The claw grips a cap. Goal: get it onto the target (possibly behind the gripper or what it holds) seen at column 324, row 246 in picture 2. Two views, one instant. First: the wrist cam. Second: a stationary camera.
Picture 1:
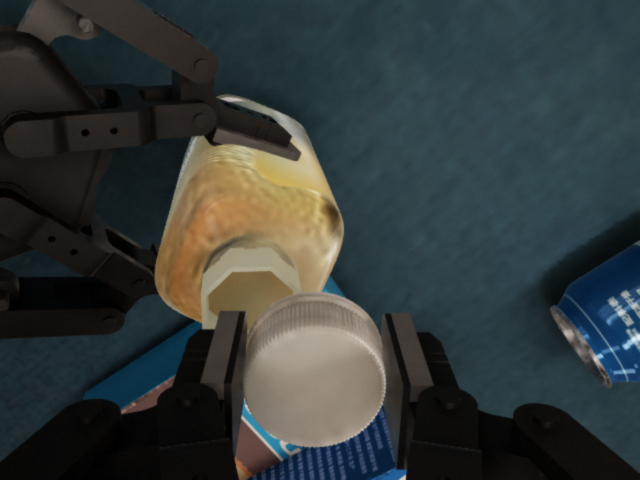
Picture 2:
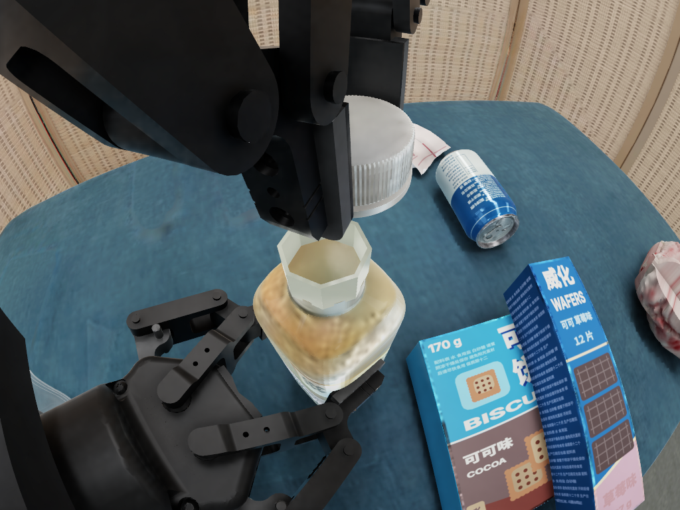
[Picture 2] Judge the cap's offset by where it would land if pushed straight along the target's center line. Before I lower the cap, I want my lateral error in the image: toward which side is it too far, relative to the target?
The right.
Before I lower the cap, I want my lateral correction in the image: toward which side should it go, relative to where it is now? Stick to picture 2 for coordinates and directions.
The left.
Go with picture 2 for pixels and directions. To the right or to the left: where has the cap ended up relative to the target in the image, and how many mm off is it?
To the right, 8.8 mm
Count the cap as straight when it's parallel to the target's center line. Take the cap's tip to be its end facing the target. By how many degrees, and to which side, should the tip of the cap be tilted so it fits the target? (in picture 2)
3° to the left
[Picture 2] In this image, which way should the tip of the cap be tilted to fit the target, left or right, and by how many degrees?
Left, 3 degrees
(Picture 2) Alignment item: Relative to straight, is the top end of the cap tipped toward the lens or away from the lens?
The top end is tipped 4° toward the lens.
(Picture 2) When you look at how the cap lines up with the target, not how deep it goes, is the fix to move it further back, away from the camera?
No
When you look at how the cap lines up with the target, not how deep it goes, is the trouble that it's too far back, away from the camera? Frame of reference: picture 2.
Yes
